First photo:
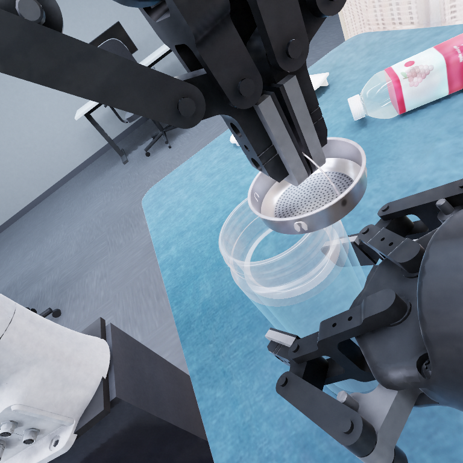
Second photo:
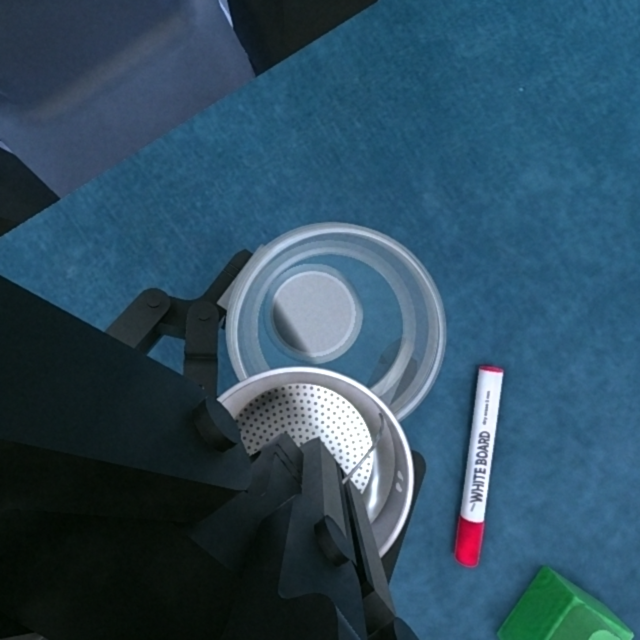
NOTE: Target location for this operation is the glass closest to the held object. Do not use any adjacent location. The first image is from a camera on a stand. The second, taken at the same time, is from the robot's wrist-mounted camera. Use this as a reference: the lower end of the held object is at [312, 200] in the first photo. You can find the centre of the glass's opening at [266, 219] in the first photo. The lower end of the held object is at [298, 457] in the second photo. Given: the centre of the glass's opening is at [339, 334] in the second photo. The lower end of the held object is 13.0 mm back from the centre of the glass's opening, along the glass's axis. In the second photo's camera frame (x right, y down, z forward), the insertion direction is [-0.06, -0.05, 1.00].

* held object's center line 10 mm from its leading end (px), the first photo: [305, 183]
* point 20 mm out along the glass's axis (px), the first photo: [249, 193]
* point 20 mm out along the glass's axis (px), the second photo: [348, 341]
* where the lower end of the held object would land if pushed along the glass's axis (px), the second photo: [297, 440]
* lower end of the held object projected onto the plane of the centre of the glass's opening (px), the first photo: [322, 219]
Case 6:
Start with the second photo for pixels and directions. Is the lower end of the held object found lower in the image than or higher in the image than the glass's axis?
lower
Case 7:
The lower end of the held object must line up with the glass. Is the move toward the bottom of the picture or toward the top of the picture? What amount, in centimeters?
3.0 cm up
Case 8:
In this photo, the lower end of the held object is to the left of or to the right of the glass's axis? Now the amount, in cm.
1.2 cm left
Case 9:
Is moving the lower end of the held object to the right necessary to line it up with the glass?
yes
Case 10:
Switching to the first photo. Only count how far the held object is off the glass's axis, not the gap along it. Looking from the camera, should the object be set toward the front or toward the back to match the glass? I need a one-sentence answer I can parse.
It should be set toward the back.
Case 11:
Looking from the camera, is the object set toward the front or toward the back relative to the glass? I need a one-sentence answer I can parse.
It is set toward the front.
